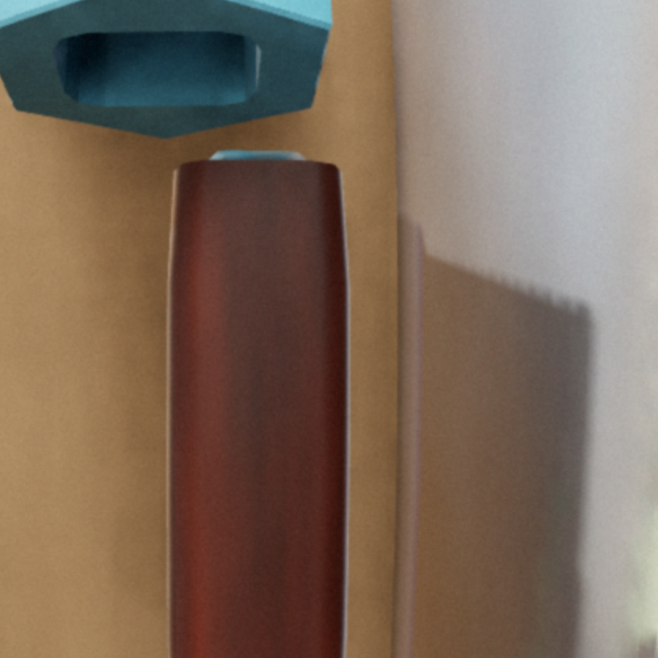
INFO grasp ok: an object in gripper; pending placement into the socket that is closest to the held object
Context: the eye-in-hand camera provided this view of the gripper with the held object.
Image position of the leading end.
(256, 161)
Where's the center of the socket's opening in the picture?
(158, 71)
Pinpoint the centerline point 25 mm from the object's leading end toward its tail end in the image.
(257, 360)
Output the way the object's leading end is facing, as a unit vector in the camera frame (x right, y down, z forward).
[0.01, -0.98, 0.18]
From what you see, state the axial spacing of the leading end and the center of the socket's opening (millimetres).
8
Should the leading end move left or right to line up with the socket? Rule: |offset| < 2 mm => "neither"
Left
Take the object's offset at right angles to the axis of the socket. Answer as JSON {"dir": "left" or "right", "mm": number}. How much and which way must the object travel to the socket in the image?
{"dir": "left", "mm": 12}
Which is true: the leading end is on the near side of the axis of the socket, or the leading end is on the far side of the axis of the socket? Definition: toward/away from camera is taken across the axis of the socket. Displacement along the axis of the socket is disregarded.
Far side
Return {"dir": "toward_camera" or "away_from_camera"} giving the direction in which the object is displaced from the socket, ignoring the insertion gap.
{"dir": "away_from_camera"}
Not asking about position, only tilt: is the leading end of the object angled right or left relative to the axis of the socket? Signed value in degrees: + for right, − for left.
1
